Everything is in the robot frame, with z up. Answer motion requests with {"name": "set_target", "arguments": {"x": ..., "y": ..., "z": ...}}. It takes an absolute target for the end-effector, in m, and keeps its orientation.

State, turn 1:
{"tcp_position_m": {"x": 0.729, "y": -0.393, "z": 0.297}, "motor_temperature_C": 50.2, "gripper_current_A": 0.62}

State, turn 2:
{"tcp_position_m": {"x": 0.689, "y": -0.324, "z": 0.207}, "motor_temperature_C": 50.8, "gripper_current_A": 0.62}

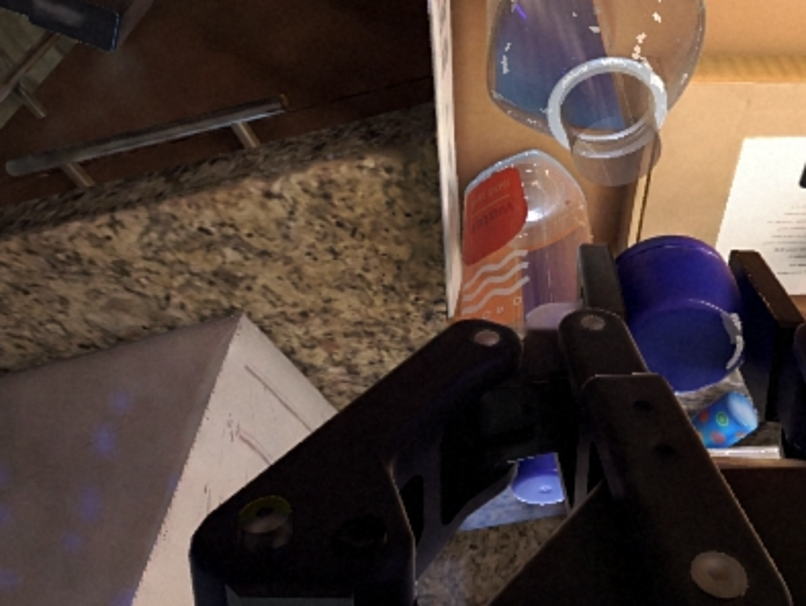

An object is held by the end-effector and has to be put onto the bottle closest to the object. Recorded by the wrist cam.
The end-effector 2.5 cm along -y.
{"name": "set_target", "arguments": {"x": 0.689, "y": -0.349, "z": 0.207}}
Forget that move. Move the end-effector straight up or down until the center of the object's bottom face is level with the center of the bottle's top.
{"name": "set_target", "arguments": {"x": 0.689, "y": -0.324, "z": 0.175}}
